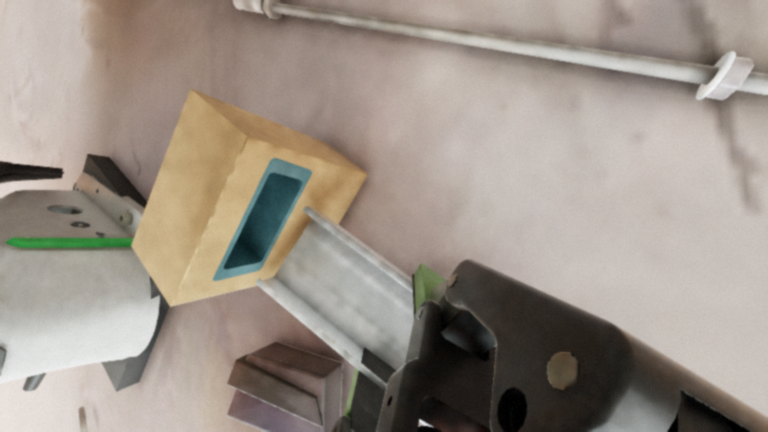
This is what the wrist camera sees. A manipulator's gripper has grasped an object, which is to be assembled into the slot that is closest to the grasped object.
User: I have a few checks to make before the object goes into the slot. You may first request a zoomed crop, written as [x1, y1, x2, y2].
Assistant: [130, 70, 430, 370]
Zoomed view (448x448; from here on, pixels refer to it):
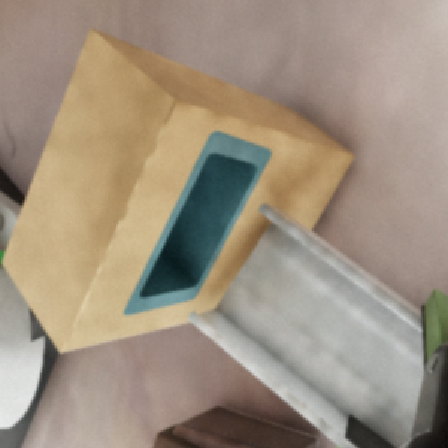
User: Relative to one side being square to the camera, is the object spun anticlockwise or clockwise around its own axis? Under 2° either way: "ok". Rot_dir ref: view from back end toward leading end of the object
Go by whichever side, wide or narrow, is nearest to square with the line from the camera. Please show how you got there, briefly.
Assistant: Across its leading end, its midline runs from x=200, y=315 to x=273, y=204
Square to the camera, that would run from x=187, y=316 to x=281, y=209
So it's rolled about 20° anticlockwise
Answer: Anticlockwise
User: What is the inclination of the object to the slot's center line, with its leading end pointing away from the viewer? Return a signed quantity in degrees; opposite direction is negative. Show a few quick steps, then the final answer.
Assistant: If it were straight, the object would be seen about 58° from end-on
It's seen about 68° from end-on
Its back end leans 68 - 58 = 10° away from the viewer, so its leading end points toward the viewer
Answer: -10
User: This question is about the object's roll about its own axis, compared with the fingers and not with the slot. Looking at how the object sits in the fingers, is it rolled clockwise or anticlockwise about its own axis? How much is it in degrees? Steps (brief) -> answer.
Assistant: Across its leading end, its midline runs from x=200, y=315 to x=273, y=204
Square in the fingers, that would run from x=208, y=312 to x=267, y=204
So it's rolled about 11° clockwise
Answer: Clockwise, 11°
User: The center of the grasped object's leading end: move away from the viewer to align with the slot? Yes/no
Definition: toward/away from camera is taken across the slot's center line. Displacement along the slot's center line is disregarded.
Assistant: No
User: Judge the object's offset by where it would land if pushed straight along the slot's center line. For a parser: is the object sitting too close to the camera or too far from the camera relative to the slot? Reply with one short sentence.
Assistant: It is too far from the camera.
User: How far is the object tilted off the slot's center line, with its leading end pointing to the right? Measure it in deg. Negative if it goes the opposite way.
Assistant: -7
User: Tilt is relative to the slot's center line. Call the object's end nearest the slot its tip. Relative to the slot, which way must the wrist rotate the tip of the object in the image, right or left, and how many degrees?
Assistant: Right, 7 degrees
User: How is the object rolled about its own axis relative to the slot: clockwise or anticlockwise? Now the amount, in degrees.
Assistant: Clockwise, 10°
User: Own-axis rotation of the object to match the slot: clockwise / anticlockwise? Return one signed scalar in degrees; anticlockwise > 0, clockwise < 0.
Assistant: 10
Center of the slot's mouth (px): x=201, y=229
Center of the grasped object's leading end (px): x=236, y=260
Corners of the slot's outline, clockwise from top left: x=209, y=152, x=261, y=163, x=195, y=289, x=137, y=298
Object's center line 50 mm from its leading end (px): x=346, y=346
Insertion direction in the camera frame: [-0.73, -0.57, 0.37]
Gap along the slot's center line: 5.2 mm
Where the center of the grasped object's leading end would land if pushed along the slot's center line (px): x=228, y=251
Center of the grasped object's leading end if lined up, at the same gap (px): x=210, y=238
